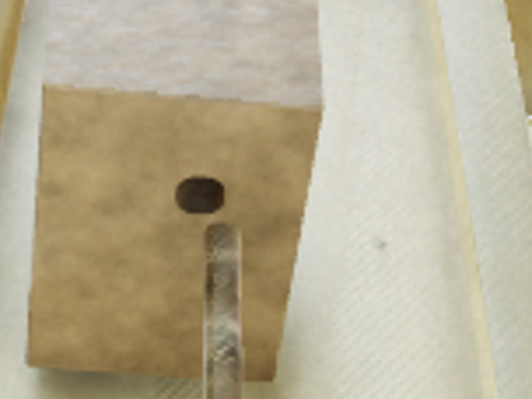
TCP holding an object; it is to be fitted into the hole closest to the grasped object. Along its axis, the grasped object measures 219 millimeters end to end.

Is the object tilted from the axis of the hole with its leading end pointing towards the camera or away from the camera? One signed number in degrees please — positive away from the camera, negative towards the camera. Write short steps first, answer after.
If it were straight, the object would be seen about 42° from end-on
It's seen about 41° from end-on
Its tail end leans 42 - 41 = 1° towards the camera, so its leading end points away from the camera
=> 1
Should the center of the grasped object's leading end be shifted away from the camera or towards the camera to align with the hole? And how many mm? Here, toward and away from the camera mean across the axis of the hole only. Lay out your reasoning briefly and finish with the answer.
Leading end at (221, 232), hole at (200, 195)
Gap along the axis ≈ 7.0 mm
Pushed straight in, it lands at (221, 199)
Its miss has a component of 4.2 px away from the camera
Scale that way ≈ 5.26 px/mm
Offset = 4.2 / 5.26 = 0.8 mm
=> 0.8 mm towards
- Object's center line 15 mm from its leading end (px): (222, 303)
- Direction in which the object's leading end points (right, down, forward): [-0.01, -0.69, 0.72]
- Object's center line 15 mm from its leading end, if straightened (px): (222, 304)
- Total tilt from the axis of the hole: 1 degree
